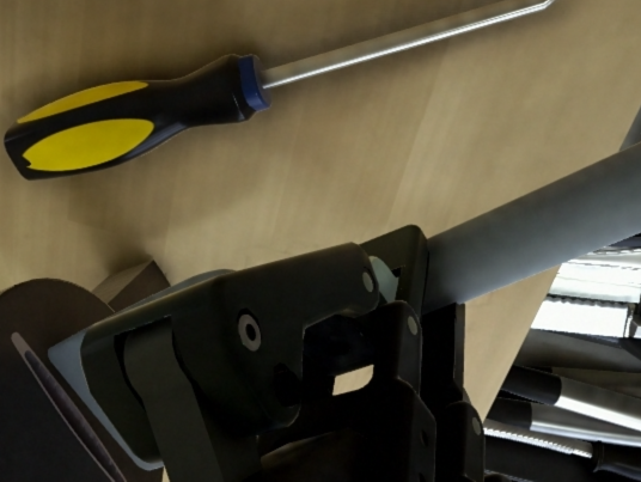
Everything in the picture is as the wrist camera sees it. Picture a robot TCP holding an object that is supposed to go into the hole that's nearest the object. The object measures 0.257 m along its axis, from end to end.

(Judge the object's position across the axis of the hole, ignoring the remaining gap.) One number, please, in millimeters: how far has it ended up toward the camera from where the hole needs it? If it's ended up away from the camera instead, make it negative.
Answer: -5 mm
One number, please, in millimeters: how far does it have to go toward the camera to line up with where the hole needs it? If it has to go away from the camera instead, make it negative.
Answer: +5 mm
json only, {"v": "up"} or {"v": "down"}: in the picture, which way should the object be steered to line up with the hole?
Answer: {"v": "down"}
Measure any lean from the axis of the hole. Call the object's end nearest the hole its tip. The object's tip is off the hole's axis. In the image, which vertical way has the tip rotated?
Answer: Down
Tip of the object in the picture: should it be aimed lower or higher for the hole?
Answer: higher
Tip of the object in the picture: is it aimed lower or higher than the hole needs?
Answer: lower
